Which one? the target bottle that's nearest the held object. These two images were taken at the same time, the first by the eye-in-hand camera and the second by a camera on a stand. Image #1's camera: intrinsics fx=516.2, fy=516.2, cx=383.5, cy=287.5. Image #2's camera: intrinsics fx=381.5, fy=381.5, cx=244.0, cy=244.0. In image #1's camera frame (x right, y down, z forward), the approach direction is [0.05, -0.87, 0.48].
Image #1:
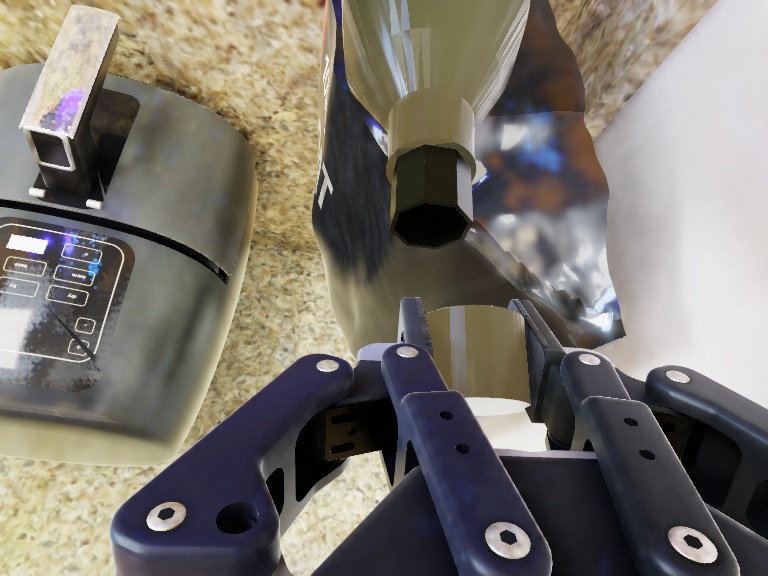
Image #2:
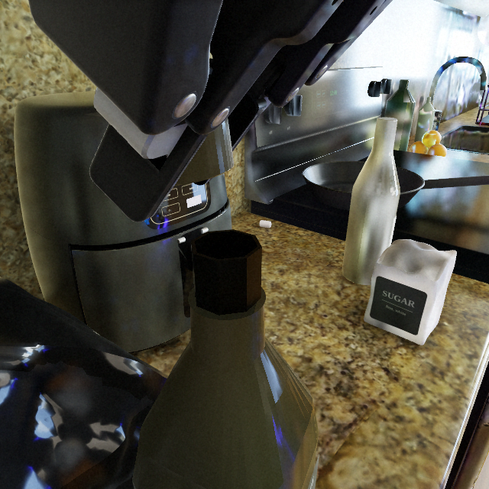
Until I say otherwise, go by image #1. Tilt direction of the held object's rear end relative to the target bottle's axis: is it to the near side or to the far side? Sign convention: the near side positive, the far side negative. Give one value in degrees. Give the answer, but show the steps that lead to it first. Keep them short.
If it were straight, the held object would be seen about 65° from end-on
It's seen about 72° from end-on
Its rear end leans 72 - 65 = 7° to the far side, so its leading end points to the near side
=> -7
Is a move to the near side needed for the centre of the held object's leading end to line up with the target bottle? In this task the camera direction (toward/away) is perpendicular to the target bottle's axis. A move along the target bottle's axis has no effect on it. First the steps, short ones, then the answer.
Image #1: leading end at x=469, y=322, target bottle at x=430, y=226
Image #2: leading end at x=183, y=172, target bottle at x=225, y=244
Let g be the gap along the axis, d the offset away from image #1's camera, and s the offset to the right in image #1
s ≈ 11.4 mm
In image #1 it looks 28.7 mm out along the axis: 0.81 g + 0.59 d - 0.02 s = 28.7
In image #2 it looks -12.5 mm across the axis (right is positive): -0.94 d - 0.33 s = -12.5
Solving: g = 28.9 mm, d = 9.3 mm
=> Yes
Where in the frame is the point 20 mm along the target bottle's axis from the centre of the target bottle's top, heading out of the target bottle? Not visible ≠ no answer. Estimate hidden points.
x=430, y=281
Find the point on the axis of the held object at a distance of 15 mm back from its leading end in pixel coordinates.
x=471, y=371
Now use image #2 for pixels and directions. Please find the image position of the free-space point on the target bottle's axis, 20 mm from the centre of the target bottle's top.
x=224, y=191
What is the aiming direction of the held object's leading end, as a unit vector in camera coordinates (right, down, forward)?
[0.12, 0.90, 0.42]
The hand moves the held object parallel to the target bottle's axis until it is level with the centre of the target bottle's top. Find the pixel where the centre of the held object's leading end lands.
x=189, y=254
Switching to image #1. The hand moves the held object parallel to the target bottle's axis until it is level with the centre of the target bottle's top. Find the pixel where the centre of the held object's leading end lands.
x=466, y=241
